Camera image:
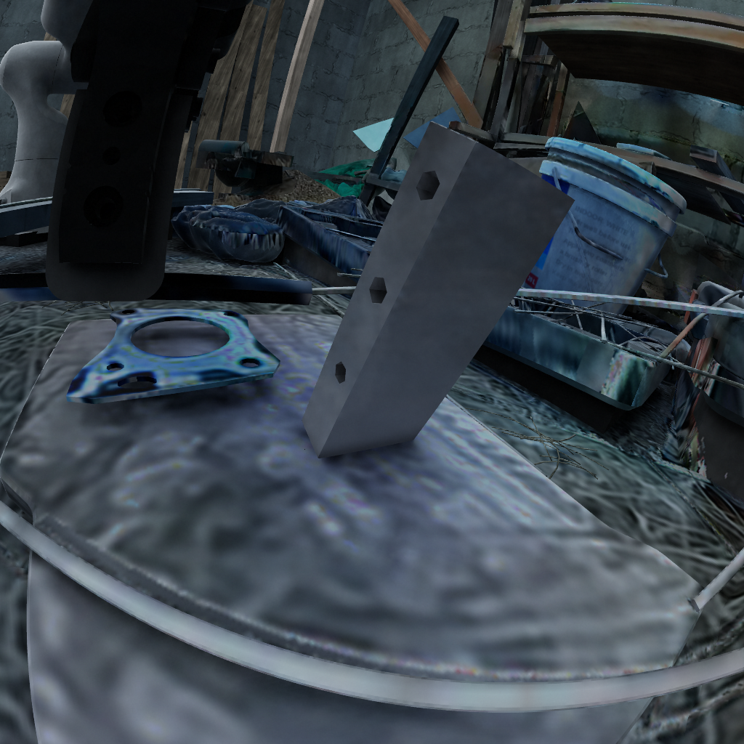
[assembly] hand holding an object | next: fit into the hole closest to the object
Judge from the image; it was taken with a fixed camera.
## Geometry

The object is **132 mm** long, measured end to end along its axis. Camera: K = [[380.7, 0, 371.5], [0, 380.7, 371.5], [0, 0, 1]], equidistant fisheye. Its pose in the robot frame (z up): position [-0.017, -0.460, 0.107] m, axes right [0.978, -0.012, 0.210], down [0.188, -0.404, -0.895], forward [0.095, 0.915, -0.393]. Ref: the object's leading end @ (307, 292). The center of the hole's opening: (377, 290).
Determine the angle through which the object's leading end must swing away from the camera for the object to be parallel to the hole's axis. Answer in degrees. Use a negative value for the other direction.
2.9
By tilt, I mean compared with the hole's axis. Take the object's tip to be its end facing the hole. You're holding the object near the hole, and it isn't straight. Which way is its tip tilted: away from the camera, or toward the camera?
toward
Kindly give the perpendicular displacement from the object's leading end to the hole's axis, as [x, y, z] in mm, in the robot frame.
[0.2, -0.4, 1.7]
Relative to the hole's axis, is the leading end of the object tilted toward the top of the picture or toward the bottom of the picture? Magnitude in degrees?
1.3 degrees down
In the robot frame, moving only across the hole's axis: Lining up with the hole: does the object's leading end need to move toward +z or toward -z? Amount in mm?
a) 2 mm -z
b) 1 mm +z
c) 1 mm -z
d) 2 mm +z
d
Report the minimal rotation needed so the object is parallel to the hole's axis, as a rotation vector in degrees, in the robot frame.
[0, 0, 3]
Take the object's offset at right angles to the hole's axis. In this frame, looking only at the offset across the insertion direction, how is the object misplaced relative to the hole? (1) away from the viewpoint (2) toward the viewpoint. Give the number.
1
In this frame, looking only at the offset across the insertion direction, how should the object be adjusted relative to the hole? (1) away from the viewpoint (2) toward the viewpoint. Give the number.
2
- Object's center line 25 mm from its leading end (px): (192, 286)
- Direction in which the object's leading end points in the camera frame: [0.85, -0.02, 0.53]
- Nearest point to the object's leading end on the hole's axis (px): (309, 285)
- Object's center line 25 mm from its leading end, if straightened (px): (192, 289)
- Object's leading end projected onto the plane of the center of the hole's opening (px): (375, 296)
